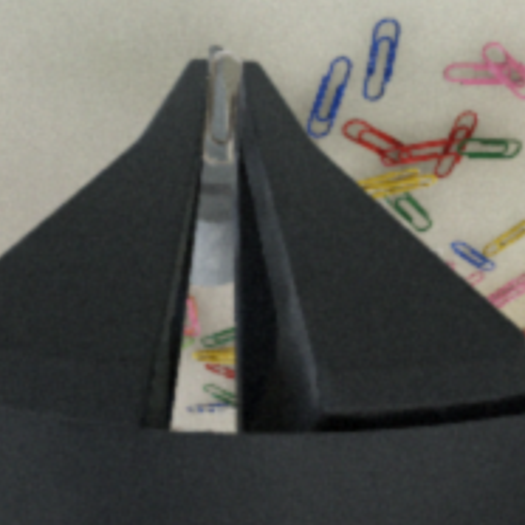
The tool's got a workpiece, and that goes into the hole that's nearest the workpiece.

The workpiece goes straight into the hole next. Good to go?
No. Turn the workpiece 16° counterclockwise, as seen from its back end. Then guide it straight in.

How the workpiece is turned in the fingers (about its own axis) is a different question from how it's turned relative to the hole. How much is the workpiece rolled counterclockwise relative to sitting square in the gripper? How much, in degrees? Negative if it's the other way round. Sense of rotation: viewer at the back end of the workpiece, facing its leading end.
-16

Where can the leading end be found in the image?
(216, 165)

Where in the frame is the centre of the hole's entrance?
(213, 189)

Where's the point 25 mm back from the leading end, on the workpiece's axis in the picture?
(225, 61)

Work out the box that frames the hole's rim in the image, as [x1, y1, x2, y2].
[189, 182, 238, 196]

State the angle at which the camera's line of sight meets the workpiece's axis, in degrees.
47°

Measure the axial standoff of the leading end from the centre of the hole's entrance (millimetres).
7 mm

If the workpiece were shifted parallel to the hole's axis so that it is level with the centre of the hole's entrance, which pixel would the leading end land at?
(214, 191)
